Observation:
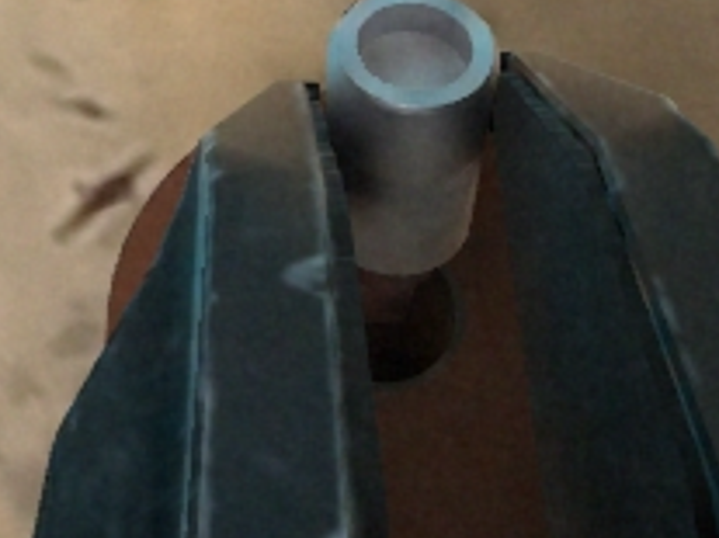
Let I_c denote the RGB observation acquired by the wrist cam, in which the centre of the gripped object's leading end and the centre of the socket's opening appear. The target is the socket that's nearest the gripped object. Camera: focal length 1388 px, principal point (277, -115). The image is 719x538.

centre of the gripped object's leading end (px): (380, 319)
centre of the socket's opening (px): (380, 309)
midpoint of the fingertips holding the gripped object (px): (396, 83)
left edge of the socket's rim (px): (305, 299)
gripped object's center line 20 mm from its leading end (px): (398, 177)
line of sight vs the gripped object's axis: 31.2°

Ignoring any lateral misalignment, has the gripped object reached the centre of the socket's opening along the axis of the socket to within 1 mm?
no
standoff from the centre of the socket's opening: 6.3 mm
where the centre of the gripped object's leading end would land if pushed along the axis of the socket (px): (376, 352)

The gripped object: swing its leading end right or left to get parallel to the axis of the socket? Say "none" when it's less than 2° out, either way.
none

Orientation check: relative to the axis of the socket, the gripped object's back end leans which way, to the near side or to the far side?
far side

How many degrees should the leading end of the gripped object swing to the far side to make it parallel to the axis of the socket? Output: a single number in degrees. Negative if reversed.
4.6

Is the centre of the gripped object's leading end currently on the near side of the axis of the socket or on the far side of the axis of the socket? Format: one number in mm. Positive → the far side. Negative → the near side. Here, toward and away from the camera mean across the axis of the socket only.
-4.1

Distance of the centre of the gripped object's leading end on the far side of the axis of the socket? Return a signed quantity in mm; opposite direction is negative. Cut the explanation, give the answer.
-4.1
